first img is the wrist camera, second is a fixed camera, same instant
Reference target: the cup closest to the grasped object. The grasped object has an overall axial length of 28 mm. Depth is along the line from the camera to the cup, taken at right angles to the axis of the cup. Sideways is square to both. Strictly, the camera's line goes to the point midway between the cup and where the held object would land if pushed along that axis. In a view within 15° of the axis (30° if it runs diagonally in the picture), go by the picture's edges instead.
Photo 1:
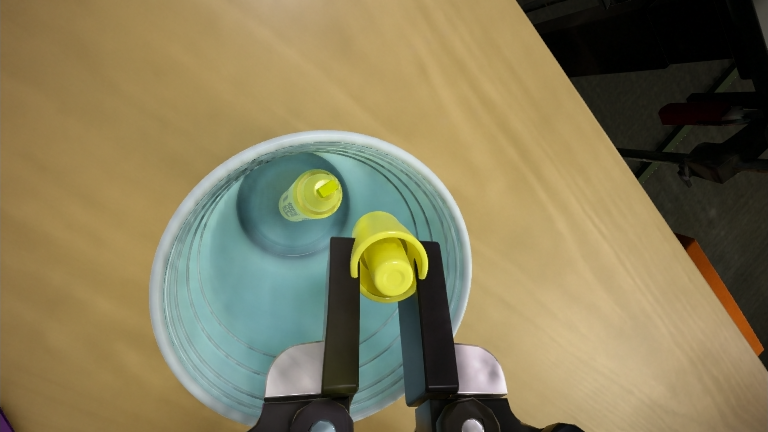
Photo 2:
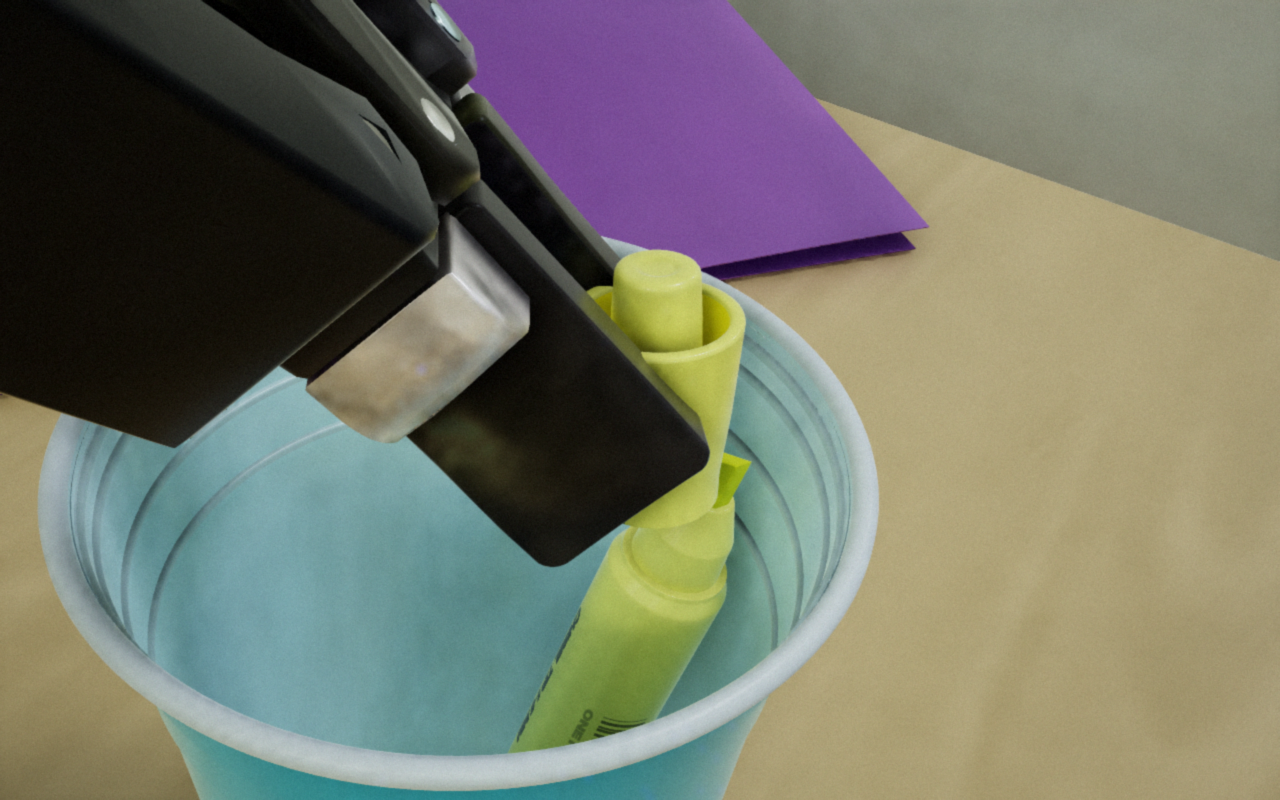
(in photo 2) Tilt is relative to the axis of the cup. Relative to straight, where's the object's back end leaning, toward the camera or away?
It's leaning away from the camera.

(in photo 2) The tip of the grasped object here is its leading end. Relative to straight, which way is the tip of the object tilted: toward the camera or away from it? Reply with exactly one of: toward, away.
toward

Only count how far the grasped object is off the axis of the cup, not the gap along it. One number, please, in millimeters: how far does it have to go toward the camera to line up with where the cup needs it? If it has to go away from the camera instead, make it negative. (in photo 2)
-10.3 mm

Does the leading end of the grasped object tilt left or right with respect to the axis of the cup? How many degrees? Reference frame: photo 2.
3° right

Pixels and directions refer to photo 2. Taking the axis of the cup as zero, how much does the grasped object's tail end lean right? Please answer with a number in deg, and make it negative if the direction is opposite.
-3
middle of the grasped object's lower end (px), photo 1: (377, 235)
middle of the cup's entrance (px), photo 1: (329, 296)
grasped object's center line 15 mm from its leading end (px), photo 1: (385, 256)
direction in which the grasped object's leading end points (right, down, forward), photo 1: [-0.15, -0.30, 0.94]
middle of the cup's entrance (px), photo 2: (473, 434)
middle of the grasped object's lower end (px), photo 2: (652, 489)
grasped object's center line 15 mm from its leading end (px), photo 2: (655, 374)
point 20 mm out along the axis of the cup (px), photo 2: (473, 297)
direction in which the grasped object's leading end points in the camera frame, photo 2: [-0.02, 0.85, 0.52]
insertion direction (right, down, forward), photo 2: [-0.08, 0.77, 0.64]
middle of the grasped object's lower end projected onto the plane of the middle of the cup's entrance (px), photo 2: (650, 504)
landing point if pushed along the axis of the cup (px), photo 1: (375, 233)

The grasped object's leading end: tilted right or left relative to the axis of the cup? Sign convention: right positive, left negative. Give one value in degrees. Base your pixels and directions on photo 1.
9

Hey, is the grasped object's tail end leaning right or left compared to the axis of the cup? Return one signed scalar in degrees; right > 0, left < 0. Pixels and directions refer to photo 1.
-9
